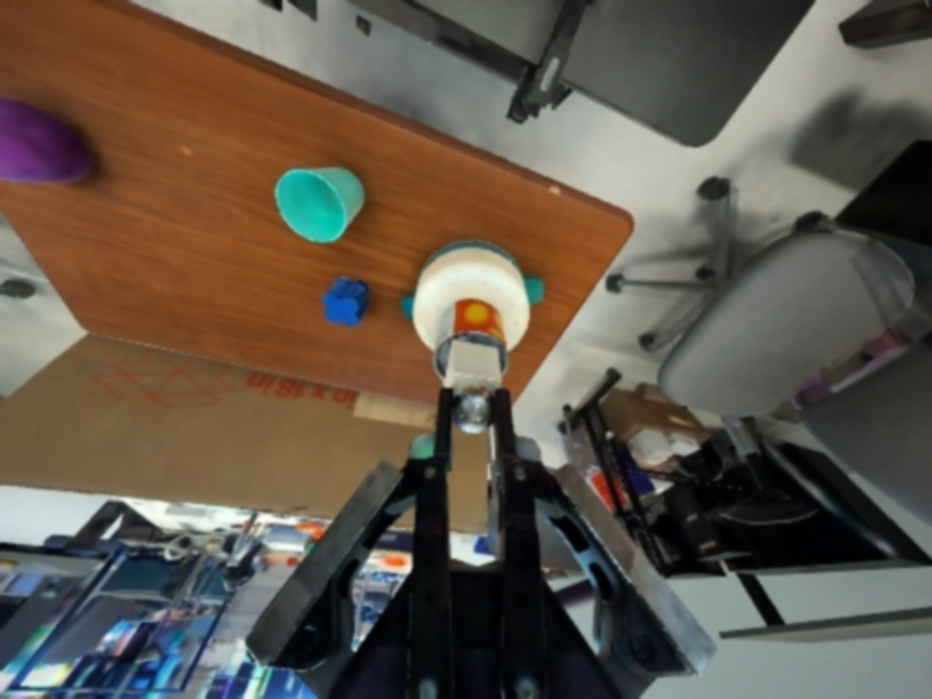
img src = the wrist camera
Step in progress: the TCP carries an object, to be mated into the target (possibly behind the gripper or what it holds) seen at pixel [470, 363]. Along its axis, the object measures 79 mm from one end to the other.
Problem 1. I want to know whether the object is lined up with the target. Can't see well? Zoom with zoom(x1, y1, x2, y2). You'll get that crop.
zoom(320, 290, 600, 570)
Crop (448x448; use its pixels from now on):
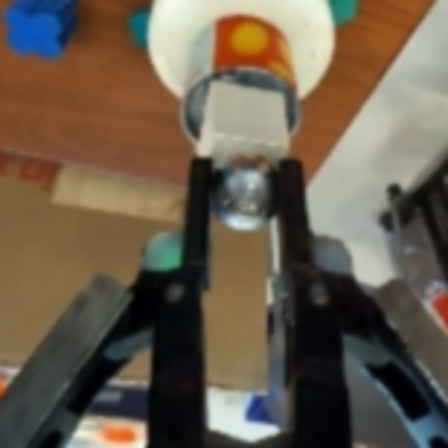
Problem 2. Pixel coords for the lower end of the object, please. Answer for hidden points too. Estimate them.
(240, 119)
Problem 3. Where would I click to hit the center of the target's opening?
(240, 117)
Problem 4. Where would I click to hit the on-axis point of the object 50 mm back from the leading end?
(243, 168)
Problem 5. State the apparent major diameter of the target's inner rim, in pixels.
109 px
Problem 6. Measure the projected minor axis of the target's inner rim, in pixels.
80 px
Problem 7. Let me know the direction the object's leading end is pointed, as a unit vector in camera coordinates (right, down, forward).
[-0.01, -0.33, 0.95]
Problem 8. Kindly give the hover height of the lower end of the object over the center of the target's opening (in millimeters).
13.7 mm
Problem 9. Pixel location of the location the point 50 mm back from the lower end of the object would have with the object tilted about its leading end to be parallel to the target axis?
(241, 203)
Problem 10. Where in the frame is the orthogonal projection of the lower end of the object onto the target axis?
(240, 136)
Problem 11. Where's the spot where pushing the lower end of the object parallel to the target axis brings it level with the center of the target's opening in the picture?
(240, 101)
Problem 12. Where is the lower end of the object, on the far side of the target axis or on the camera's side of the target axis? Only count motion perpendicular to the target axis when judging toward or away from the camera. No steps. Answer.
Camera's side
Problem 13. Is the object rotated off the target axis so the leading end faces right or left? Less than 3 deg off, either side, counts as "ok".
ok
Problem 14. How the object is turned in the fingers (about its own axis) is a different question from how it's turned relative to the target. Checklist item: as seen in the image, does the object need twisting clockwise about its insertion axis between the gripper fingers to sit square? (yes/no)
No
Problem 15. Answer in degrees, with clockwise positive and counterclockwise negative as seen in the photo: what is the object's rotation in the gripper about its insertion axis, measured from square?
+9.8°
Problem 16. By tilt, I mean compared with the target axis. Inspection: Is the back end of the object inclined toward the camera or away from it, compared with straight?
The back end is inclined 20.6° toward the camera.
